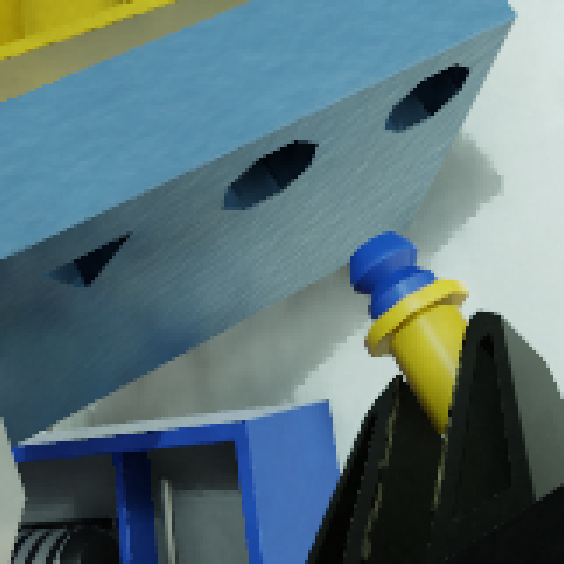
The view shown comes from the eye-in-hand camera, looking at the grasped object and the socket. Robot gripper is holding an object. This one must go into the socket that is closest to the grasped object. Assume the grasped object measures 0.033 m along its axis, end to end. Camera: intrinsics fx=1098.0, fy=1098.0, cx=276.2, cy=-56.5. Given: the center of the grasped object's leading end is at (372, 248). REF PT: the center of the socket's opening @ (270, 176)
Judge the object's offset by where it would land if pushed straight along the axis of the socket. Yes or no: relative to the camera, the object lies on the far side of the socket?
Yes
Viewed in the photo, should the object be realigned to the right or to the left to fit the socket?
Left
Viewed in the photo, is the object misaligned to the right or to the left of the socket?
Right
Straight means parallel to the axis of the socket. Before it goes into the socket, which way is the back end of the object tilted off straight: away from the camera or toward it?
The back end is tilted 3° toward the camera.
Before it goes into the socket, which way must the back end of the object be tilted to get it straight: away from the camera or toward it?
The back end must be tilted 3° away from the camera.
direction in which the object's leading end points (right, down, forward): [-0.48, -0.68, 0.55]
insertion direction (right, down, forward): [-0.52, -0.70, 0.50]
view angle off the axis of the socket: 70°
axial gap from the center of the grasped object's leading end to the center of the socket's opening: 21 mm
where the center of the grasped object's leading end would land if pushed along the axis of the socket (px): (311, 157)
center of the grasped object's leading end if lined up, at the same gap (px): (331, 270)
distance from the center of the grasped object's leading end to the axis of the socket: 9 mm
